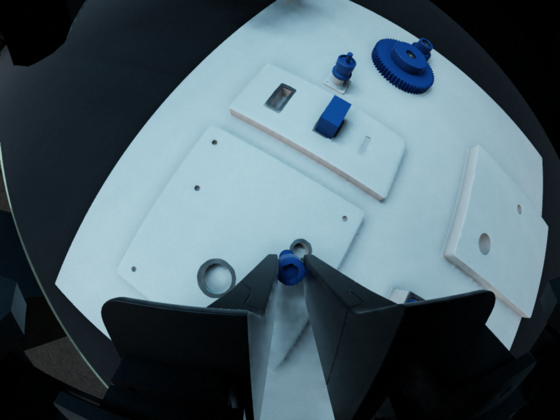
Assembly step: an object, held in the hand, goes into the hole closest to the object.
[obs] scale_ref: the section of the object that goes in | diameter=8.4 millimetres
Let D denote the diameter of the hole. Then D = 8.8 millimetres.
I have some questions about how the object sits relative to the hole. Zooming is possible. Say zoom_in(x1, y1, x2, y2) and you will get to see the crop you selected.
zoom_in(240, 210, 340, 310)
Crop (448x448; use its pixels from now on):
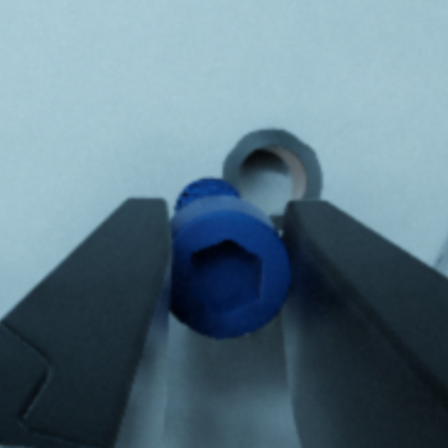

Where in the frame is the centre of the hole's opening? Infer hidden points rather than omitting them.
[272, 180]

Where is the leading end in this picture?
[208, 210]

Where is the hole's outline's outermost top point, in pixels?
[272, 144]

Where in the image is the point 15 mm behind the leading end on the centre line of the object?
[217, 239]

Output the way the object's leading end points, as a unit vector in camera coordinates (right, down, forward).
[-0.03, -0.02, 1.00]

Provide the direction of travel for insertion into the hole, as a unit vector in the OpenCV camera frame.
[-0.09, 0.19, 0.98]

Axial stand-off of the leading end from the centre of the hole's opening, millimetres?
Can't tell exactly from nearly end-on: roughly 0 to 8 mm. A look from the side would settle it.

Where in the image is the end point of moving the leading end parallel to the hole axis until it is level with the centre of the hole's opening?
[206, 210]

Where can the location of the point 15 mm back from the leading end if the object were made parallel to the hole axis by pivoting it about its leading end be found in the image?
[225, 209]

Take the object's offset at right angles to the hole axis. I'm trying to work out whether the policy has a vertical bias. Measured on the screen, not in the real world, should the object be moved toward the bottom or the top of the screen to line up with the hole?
Top

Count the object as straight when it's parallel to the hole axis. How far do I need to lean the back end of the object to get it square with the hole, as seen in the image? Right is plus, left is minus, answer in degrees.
3°

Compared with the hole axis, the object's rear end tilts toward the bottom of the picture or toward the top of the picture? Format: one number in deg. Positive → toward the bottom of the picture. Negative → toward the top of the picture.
12
